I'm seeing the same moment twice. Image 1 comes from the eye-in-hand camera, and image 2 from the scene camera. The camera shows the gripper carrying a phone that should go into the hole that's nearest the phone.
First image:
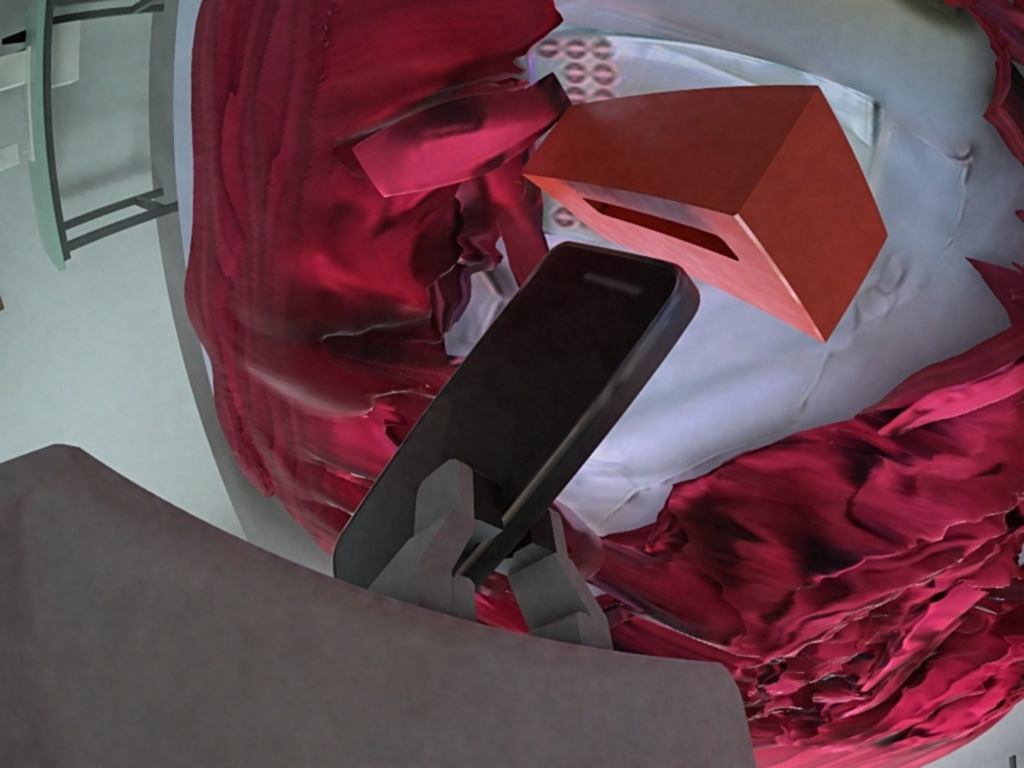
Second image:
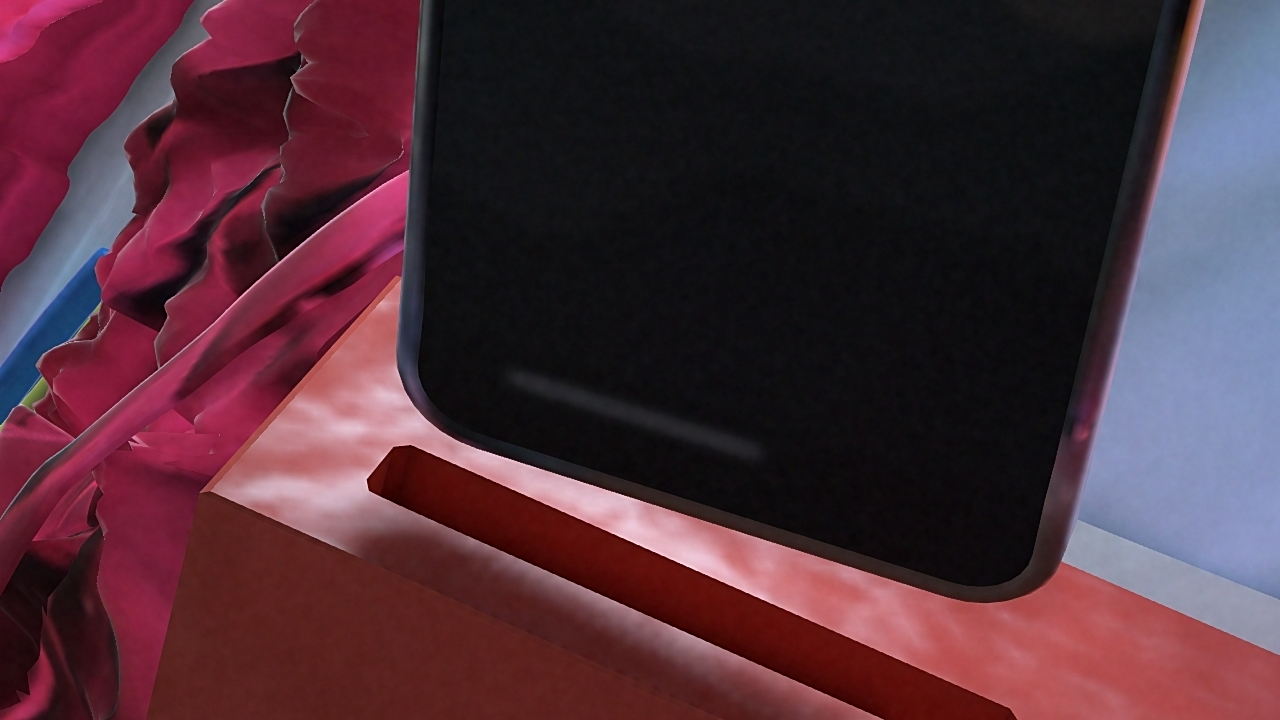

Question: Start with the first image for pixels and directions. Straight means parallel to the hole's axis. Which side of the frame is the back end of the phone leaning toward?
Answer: Left
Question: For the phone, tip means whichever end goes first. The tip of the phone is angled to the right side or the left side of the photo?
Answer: It is angled to the right side.
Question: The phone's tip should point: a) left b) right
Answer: a
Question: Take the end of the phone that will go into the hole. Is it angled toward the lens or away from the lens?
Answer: Away from the lens
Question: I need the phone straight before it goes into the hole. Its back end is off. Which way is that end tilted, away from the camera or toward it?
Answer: Toward the camera.
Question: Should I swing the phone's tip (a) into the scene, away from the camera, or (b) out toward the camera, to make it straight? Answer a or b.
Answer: b
